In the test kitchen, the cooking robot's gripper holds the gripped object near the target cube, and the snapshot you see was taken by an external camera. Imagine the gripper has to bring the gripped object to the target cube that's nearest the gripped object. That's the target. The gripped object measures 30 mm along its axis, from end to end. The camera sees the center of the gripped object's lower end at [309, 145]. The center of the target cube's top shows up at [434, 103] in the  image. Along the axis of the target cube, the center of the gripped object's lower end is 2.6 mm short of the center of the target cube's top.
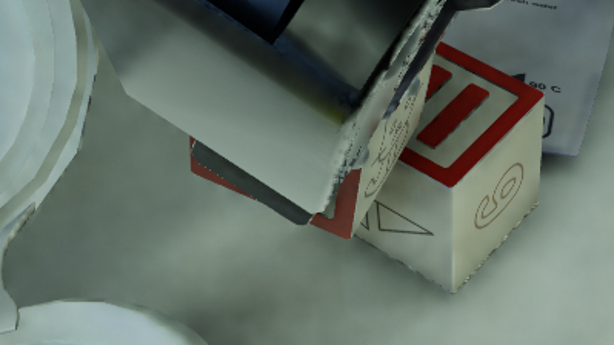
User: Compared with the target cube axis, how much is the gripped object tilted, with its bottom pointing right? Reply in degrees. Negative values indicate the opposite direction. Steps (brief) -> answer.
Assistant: Bottom at [309, 145]
10 mm back along its center line: [313, 107]
If it were straight, that would be at [304, 104]
The difference has a component of 9.1 px right
At about 6.03 px/mm, that's 9.1 / 6.03 = 1.5 mm
Its tail end leans asin(1.5 / 10) = 9° that way, so its bottom points left
Final answer: -9
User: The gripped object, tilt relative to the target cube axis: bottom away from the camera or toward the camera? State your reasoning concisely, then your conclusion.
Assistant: If it were straight, the gripped object would be seen about 44° from end-on
It's seen about 39° from end-on
Its tail end leans 44 - 39 = 5° toward the camera, so its bottom points away from the camera
Final answer: away
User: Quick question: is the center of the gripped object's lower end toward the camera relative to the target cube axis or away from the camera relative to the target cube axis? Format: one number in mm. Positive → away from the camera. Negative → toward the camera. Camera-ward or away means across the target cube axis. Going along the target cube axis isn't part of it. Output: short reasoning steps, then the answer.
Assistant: Bottom at [309, 145], target cube at [434, 103]
Gap along the axis ≈ 2.6 mm
Pushed straight on, it lands at [310, 155]
Its miss has a component of 43.1 px toward the camera
Scale that way ≈ 4.03 px/mm
Offset = 43.1 / 4.03 = 10.7 mm
Final answer: -10.7
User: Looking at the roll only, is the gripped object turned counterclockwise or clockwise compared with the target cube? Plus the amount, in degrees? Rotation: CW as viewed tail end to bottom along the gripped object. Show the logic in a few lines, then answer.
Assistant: Across its bottom, its midline runs from [232, 112] to [387, 178]
Matched to the target cube, that would run from [245, 99] to [375, 192]
So it's rolled about 15° counterclockwise
Final answer: 15° counterclockwise
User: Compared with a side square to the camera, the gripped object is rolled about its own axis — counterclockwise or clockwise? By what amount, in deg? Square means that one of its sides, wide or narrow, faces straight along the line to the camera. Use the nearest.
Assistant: 22° clockwise
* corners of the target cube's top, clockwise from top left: [319, 114], [418, 27], [547, 92], [452, 188]
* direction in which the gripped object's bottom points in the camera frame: [-0.18, 0.60, 0.78]
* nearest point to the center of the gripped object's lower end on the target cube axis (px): [434, 93]
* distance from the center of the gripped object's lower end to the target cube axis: 25.0 mm
